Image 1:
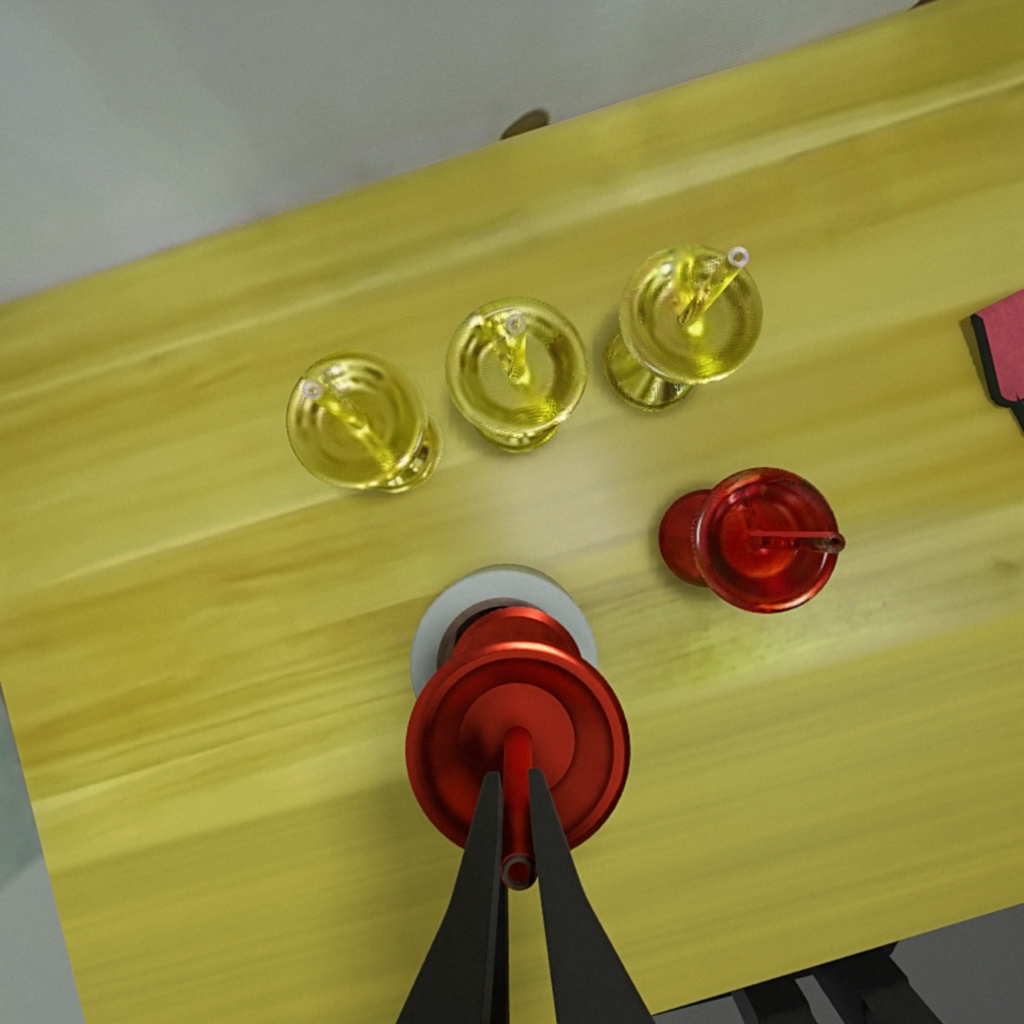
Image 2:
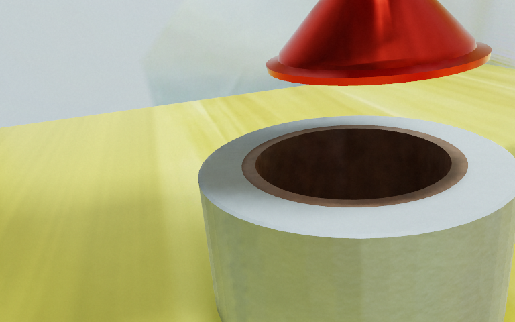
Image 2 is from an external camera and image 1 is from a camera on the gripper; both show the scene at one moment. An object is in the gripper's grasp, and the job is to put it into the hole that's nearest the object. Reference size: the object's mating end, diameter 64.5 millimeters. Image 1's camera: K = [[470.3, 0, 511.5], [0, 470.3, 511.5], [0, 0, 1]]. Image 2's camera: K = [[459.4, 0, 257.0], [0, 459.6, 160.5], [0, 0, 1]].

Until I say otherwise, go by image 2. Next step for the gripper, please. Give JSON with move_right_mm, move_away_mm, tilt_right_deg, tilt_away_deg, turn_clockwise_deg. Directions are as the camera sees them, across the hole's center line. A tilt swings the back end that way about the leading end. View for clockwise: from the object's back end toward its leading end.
{"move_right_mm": -7.3, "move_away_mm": 6.3, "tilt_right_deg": 1, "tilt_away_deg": 1, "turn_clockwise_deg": 0}
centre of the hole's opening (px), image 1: (503, 665)
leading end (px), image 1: (516, 673)
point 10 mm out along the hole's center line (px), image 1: (503, 670)
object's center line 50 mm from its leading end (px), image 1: (517, 717)
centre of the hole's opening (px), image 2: (349, 157)
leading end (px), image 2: (372, 60)
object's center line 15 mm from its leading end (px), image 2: (371, 8)
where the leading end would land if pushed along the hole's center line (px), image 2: (371, 164)
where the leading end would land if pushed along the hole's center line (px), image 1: (517, 654)

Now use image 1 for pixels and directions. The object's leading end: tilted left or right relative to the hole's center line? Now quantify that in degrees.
left, 1 degree
